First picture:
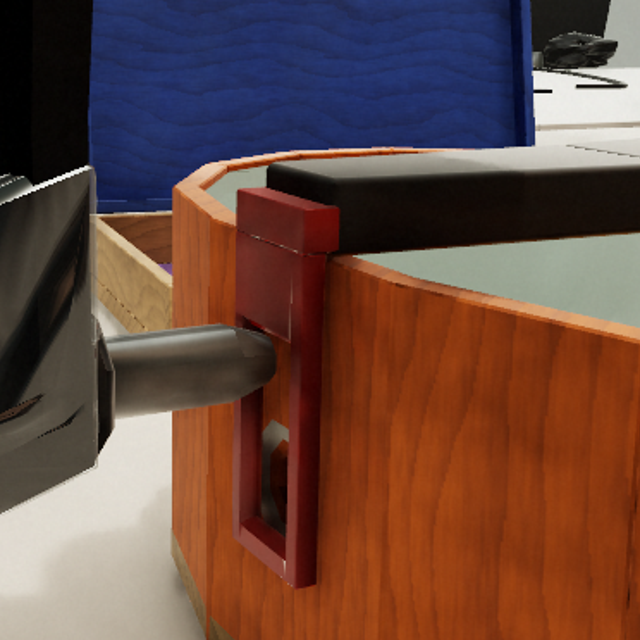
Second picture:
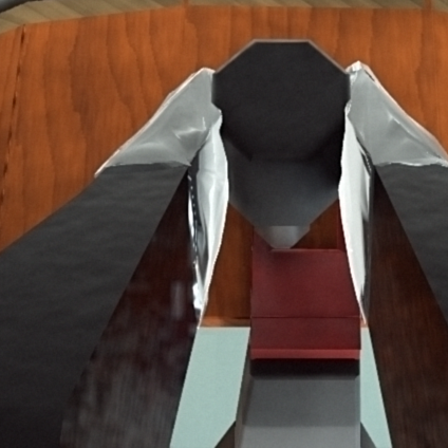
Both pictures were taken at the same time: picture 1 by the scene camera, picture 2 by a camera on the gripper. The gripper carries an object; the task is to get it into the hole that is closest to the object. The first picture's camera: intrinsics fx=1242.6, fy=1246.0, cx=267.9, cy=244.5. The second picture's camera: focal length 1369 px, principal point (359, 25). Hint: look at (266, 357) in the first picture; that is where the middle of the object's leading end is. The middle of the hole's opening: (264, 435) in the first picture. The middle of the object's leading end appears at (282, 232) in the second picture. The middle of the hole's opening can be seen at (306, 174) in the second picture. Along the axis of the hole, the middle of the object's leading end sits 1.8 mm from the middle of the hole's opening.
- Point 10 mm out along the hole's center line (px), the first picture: (185, 449)
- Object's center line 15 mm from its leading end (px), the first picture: (142, 373)
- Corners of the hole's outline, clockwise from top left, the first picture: (244, 322), (287, 343), (284, 551), (242, 519)
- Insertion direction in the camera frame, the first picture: [0.88, -0.08, 0.48]
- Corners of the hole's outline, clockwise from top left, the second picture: (274, 103), (339, 104), (341, 249), (272, 248)
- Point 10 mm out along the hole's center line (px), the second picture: (308, 144)
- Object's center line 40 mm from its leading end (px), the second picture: (281, 105)
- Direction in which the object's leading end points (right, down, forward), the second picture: [-0.04, 0.52, 0.85]
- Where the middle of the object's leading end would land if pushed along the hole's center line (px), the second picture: (282, 237)
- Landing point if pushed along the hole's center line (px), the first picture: (281, 355)
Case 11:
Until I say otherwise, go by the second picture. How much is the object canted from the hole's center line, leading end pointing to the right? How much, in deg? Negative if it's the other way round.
0
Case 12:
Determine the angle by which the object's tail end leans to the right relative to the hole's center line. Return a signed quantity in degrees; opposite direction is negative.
0
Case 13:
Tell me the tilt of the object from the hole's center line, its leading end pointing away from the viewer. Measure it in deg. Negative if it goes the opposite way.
1
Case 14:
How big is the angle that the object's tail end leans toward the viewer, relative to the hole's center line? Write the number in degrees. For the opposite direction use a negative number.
1
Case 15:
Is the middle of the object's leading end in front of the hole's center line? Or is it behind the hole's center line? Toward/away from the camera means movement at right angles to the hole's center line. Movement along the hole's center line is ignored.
In front
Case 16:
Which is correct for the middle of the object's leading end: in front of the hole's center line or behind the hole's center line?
In front
